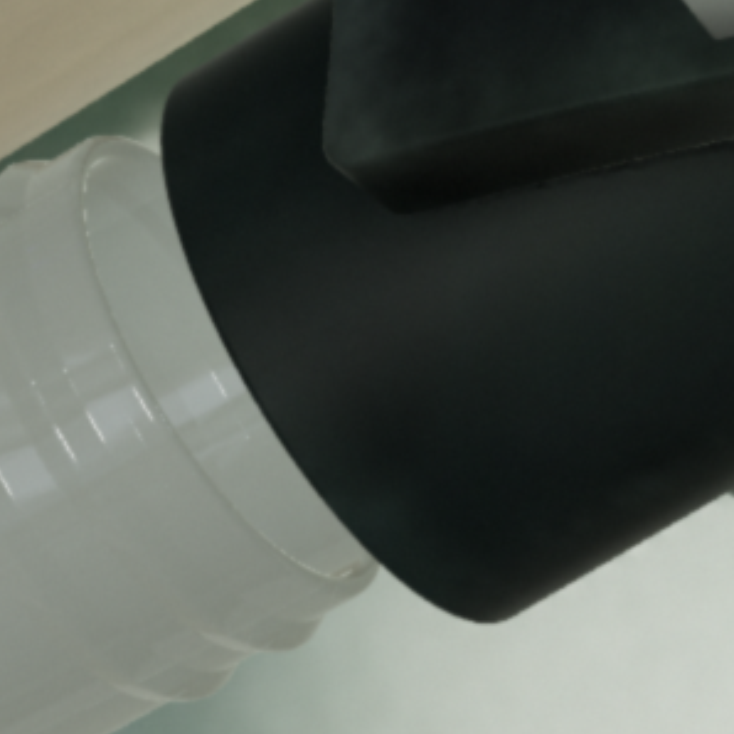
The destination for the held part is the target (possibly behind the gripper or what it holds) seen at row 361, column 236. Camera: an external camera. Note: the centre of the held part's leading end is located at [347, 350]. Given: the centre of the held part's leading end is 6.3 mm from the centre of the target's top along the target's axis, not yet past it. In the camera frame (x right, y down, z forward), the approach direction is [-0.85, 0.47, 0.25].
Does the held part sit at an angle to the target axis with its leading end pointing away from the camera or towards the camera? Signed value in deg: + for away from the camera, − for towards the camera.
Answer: +1

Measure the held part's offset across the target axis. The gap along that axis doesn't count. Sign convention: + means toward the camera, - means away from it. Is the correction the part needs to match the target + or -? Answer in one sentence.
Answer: The correction is +.

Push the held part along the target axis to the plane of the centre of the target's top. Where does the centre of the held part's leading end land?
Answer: [268, 396]

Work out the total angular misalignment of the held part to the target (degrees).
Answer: 1
